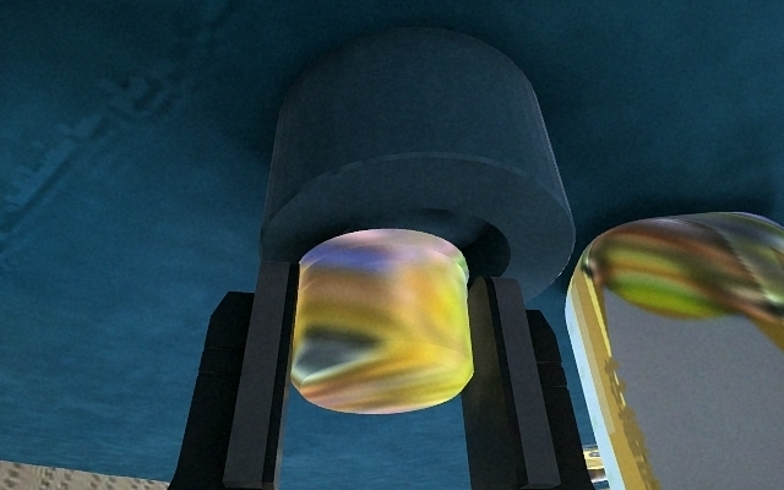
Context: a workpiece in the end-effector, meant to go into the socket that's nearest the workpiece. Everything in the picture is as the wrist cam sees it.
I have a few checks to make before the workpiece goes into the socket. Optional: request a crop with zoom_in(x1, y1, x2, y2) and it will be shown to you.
zoom_in(130, 10, 580, 460)
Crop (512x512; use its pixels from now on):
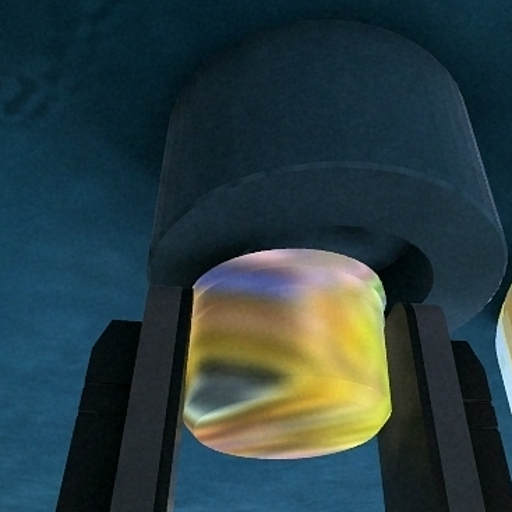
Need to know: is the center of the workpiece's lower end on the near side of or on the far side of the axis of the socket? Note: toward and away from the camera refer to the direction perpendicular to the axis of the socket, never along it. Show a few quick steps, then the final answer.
Leading end at (286, 302), socket at (326, 291)
Gap along the axis ≈ 3.8 mm
Pushed straight in, it lands at (286, 285)
Its miss has a component of 7.6 px to the near side
Scale that way ≈ 2.95 px/mm
Offset = 7.6 / 2.95 = 2.6 mm
Answer: Near side
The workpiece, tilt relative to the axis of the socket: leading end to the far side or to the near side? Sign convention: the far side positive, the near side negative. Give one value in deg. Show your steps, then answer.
Leading end at (286, 302)
20 mm back along its center line: (288, 409)
If it were straight, that would be at (288, 408)
The difference has a component of 0.7 px to the far side
At about 2.37 px/mm, that's 0.7 / 2.37 = 0.3 mm
Its rear end leans asin(0.3 / 20) = 1° that way, so its leading end points to the near side
Answer: -1
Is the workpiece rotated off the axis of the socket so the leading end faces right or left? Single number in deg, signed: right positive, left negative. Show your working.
Leading end at (286, 302)
20 mm back along its center line: (288, 409)
If it were straight, that would be at (288, 408)
The difference has a component of 0.0 px right
At about 6.22 px/mm, that's 0.0 / 6.22 = 0.0 mm
Its rear end leans asin(0.0 / 20) = 0° that way
Answer: 0
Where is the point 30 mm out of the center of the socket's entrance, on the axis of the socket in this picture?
(337, 450)
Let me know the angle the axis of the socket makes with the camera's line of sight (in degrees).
57°
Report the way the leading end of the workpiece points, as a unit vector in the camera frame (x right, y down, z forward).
[-0.03, -0.82, 0.57]
